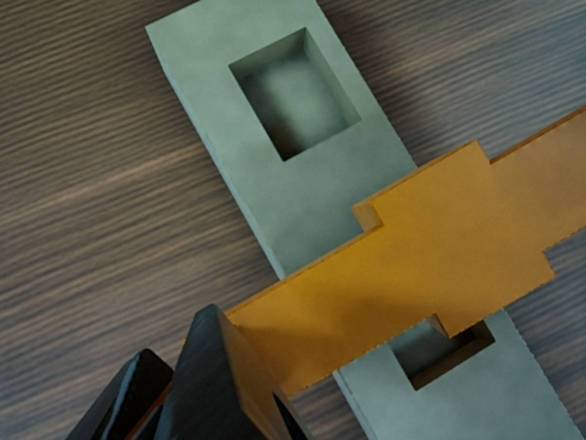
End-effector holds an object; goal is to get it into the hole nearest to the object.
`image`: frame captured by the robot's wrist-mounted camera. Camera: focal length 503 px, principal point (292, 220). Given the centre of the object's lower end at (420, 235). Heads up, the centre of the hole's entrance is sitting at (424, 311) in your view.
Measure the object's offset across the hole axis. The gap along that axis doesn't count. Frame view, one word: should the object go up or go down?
down
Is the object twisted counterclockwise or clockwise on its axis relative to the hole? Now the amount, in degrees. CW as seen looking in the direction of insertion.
Counterclockwise, 1°
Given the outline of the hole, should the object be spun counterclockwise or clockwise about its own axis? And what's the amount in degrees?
Clockwise, 1°
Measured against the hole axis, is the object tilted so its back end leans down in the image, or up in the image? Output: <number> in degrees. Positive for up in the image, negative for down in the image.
-8
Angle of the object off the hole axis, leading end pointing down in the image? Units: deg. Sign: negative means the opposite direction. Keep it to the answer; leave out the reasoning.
-8
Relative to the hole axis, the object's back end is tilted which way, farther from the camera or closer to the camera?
Closer
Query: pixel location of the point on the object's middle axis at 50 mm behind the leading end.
(510, 241)
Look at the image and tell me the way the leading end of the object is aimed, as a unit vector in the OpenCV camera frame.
[0.01, 0.01, 1.00]
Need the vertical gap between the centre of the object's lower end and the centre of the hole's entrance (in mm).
5.1 mm
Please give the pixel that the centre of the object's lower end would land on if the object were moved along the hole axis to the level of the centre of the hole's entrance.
(413, 238)
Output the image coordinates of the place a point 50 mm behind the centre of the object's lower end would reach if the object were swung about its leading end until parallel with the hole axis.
(530, 186)
